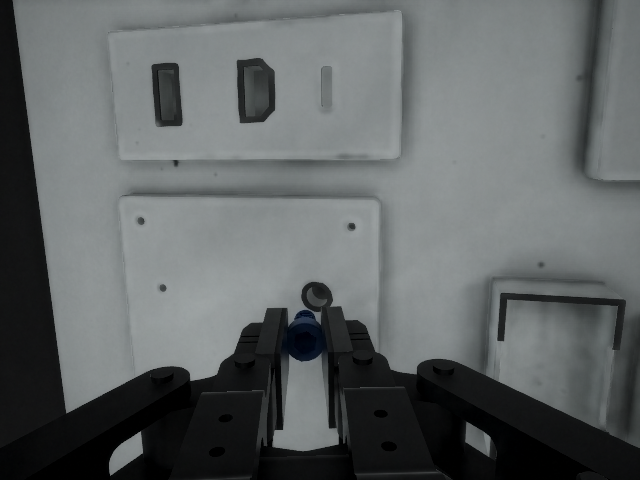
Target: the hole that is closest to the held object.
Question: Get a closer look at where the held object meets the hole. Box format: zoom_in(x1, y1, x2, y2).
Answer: zoom_in(250, 280, 360, 390)
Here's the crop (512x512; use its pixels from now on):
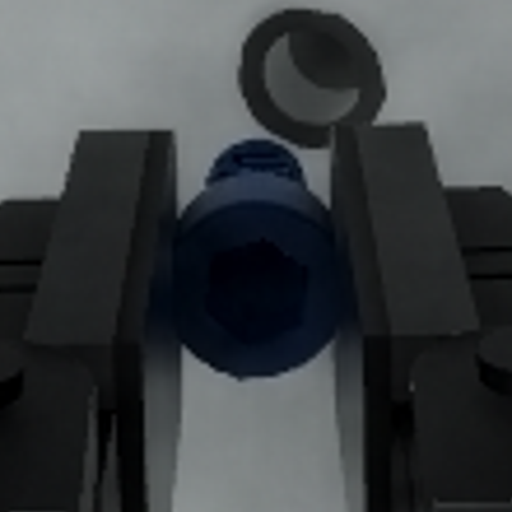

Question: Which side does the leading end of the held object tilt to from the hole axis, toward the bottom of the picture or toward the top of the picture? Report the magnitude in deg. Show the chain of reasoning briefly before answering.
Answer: Leading end at (256, 185)
20 mm back along its center line: (255, 256)
If it were straight, that would be at (188, 283)
The difference has a component of 29.1 px toward the top of the picture
At about 12.83 px/mm, that's 29.1 / 12.83 = 2.3 mm
Its tail end leans asin(2.3 / 20) = 7° that way, so its leading end points toward the bottom of the picture
=> down, 7 degrees

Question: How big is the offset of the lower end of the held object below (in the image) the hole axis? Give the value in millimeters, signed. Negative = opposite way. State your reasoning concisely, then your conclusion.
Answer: Leading end at (256, 185), hole at (310, 78)
Gap along the axis ≈ 11.4 mm
Pushed straight in, it lands at (289, 138)
Its miss has a component of 61.5 px toward the bottom of the picture
Scale that way ≈ 10.99 px/mm
Offset = 61.5 / 10.99 = 5.6 mm
=> +5.6

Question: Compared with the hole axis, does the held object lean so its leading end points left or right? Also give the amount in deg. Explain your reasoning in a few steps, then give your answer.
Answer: Leading end at (256, 185)
20 mm back along its center line: (255, 256)
If it were straight, that would be at (188, 283)
The difference has a component of 65.1 px right
At about 13.27 px/mm, that's 65.1 / 13.27 = 4.9 mm
Its tail end leans asin(4.9 / 20) = 14° that way, so its leading end points left
=> left, 14 degrees
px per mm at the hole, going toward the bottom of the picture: 11.1
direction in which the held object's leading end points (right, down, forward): [-0.03, -0.09, 1.00]
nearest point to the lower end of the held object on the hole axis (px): (278, 122)
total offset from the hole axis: 5.9 mm
